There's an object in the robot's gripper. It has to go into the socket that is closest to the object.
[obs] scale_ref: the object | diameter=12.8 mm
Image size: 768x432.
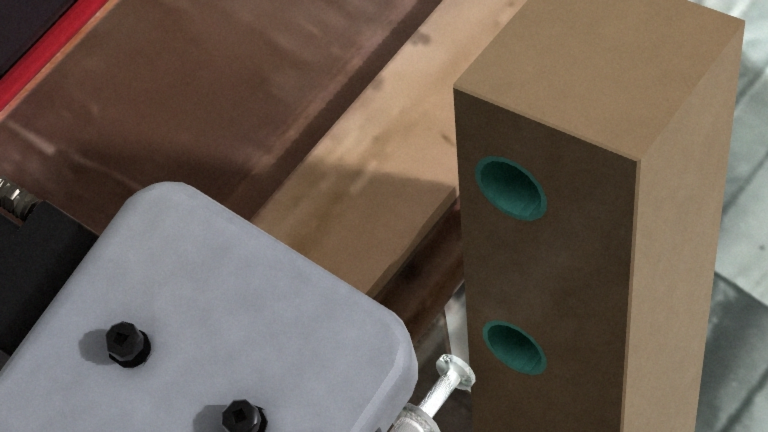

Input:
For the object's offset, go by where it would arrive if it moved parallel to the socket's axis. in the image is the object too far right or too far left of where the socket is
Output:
too far left
